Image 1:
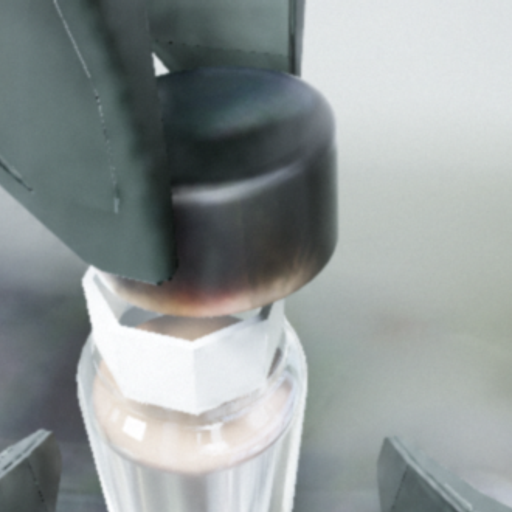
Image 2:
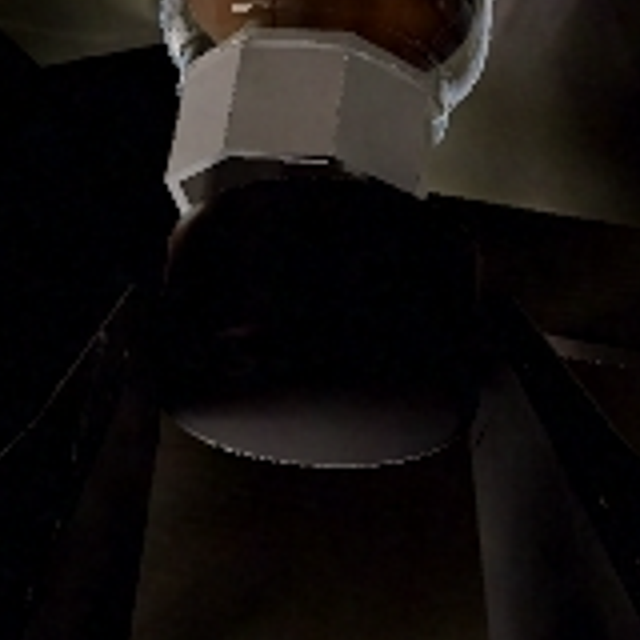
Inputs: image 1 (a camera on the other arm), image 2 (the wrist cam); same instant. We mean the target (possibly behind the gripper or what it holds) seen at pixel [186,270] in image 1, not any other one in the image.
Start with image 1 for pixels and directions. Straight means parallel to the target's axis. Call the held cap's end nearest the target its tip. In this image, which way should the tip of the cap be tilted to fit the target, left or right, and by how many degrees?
Left, 5 degrees

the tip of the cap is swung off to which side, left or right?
right

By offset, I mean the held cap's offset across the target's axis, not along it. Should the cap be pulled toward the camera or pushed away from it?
pulled

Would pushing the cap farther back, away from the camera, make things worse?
Yes

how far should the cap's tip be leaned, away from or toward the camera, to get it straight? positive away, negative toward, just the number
+7°

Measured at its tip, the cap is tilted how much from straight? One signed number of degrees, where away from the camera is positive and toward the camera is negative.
-7°

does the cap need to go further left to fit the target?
yes
